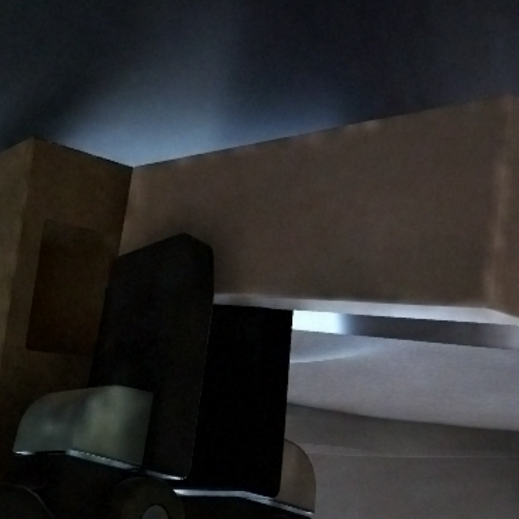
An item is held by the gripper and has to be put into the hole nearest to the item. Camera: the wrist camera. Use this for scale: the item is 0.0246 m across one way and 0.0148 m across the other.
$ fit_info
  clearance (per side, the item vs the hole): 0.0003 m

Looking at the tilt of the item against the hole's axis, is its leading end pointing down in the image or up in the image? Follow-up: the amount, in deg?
up, 4°
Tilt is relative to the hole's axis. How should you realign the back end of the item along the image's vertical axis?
Tilt it up
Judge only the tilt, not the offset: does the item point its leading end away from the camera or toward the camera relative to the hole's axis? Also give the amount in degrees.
toward, 2°
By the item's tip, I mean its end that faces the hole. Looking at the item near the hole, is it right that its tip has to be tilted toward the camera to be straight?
No
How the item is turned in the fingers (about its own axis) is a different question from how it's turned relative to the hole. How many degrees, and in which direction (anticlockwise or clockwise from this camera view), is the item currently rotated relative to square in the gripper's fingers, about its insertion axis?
10°, anticlockwise
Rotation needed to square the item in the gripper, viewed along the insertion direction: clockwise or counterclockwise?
Clockwise
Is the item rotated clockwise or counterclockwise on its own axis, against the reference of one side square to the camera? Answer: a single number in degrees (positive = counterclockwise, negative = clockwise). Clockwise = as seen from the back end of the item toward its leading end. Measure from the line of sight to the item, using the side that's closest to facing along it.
-15
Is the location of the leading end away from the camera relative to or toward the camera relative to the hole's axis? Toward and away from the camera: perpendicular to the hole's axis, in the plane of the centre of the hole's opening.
away
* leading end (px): (152, 235)
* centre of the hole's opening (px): (70, 289)
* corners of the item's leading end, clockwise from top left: (132, 165), (189, 185), (171, 302), (111, 289)
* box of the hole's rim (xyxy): [24, 218, 112, 358]
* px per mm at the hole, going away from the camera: 4.6
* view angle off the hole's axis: 28°
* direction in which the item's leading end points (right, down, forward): [-0.60, 0.01, 0.80]
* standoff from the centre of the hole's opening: 7.2 mm
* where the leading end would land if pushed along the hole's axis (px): (132, 238)
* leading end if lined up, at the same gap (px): (88, 288)
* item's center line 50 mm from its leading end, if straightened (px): (349, 201)
